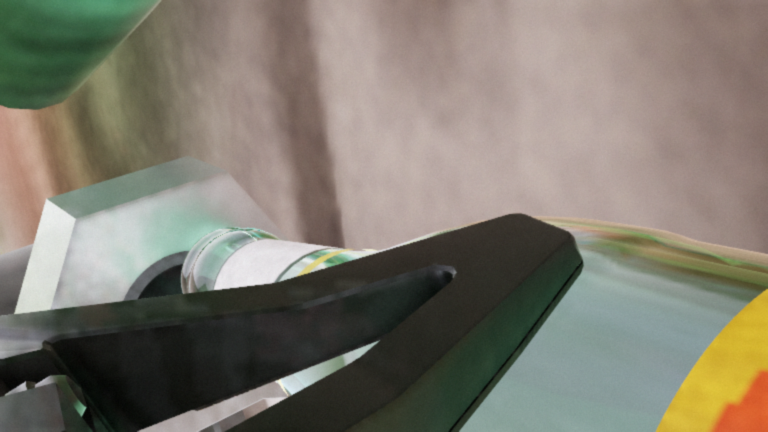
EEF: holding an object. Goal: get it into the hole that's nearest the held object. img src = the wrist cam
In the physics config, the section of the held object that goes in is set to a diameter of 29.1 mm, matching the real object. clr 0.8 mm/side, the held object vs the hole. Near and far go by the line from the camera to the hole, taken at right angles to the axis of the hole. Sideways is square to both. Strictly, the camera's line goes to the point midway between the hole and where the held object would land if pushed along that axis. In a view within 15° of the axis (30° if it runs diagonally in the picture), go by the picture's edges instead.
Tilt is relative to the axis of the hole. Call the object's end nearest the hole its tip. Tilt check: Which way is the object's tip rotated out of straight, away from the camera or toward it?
The tip is rotated 5° away from the camera.

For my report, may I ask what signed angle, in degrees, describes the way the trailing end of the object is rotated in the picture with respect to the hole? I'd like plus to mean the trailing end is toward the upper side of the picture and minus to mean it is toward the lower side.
+2°

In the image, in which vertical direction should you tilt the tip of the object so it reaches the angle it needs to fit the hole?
Up

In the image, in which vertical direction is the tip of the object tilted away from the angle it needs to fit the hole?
Down

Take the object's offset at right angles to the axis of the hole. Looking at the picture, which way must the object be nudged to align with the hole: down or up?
Down

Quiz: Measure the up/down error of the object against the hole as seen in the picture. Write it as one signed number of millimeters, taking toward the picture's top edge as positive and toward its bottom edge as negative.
+15.5 mm

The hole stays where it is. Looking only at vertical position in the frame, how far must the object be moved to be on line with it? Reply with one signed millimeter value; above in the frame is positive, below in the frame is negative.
-15.5 mm
